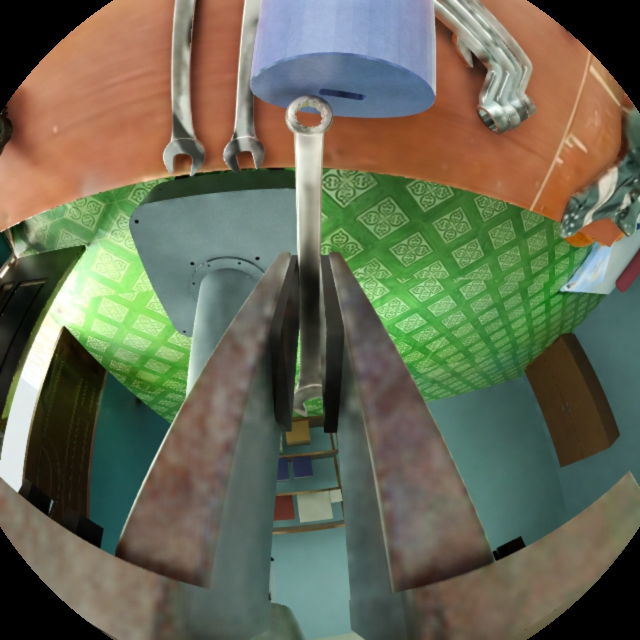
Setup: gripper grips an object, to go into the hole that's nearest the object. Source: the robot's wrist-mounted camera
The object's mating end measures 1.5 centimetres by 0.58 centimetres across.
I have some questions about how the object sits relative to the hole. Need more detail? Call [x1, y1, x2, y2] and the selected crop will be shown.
[190, 60, 390, 260]
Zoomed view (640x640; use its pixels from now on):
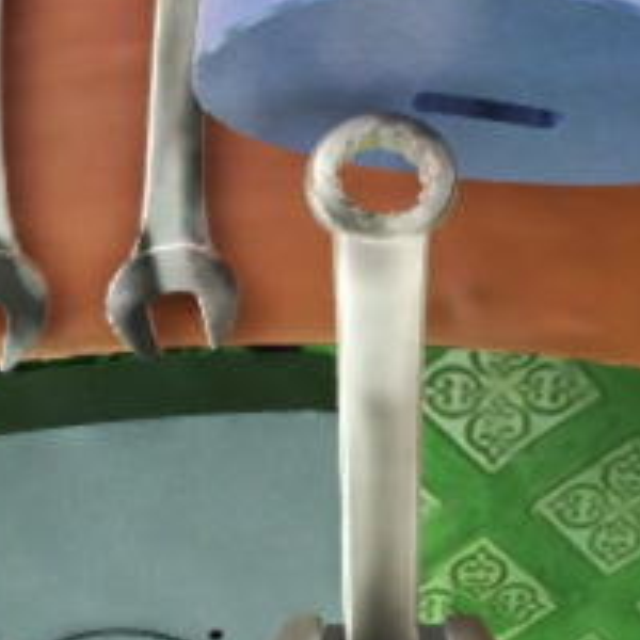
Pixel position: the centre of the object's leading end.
[381, 116]
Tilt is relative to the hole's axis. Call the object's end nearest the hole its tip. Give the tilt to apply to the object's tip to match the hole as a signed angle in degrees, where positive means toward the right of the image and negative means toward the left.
+4°
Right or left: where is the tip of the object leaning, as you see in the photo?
left
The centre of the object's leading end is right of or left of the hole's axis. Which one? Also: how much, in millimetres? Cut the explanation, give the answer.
10.7 mm left
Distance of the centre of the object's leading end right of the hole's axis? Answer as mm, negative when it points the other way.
-10.7
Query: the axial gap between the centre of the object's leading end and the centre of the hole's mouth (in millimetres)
3.0
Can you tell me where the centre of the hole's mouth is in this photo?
[487, 110]
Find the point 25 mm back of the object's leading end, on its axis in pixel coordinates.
[381, 340]
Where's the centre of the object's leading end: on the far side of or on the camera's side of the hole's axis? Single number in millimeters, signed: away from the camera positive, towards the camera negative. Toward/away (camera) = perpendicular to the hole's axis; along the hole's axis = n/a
-3.7
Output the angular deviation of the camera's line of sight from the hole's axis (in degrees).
69
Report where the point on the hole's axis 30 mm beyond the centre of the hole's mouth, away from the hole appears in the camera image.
[468, 367]
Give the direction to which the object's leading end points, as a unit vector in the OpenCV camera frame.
[0.00, -0.88, -0.47]
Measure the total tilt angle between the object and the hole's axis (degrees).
4
